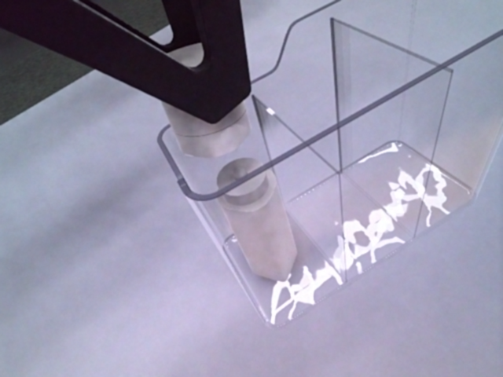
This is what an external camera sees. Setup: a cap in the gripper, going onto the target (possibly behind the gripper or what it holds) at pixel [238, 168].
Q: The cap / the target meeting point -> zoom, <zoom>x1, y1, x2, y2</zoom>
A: <zoom>130, 40, 310, 220</zoom>
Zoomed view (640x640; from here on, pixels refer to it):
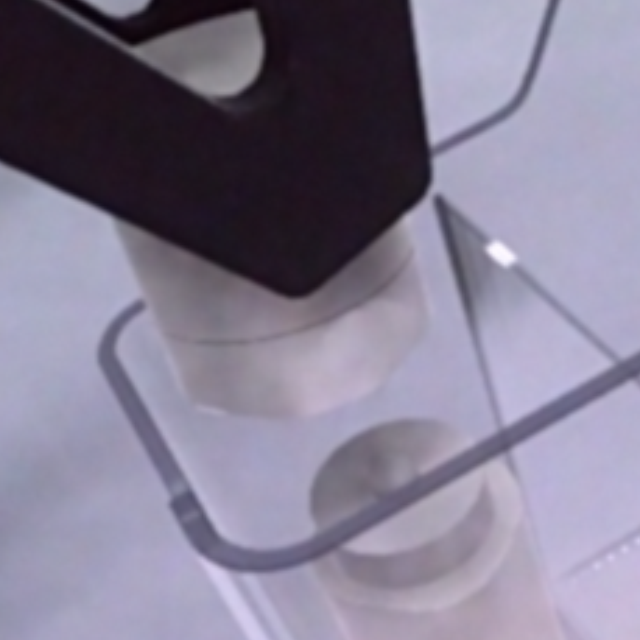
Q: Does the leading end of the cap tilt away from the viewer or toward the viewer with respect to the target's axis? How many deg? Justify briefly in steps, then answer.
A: Leading end at [305, 346]
20 mm back along its center line: [237, 138]
If it were straight, that would be at [228, 160]
The difference has a component of 21.3 px away from the viewer
At about 6.22 px/mm, that's 21.3 / 6.22 = 3.4 mm
Its back end leans asin(3.4 / 20) = 10° that way, so its leading end points toward the viewer
=> 10° toward
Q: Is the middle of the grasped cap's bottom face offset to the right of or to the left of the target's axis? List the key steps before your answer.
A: Leading end at [305, 346], target at [386, 458]
Gap along the axis ≈ 17.6 mm
Pushed straight on, it lands at [359, 473]
Its miss has a component of 30.4 px to the left
Scale that way ≈ 9.71 px/mm
Offset = 30.4 / 9.71 = 3.1 mm
=> left
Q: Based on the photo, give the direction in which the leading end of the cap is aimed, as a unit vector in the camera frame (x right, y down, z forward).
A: [0.22, 0.76, 0.61]
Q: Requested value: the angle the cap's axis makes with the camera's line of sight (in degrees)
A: 62
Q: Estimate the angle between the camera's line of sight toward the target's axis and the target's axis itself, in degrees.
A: 46
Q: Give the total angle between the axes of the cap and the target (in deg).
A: 11
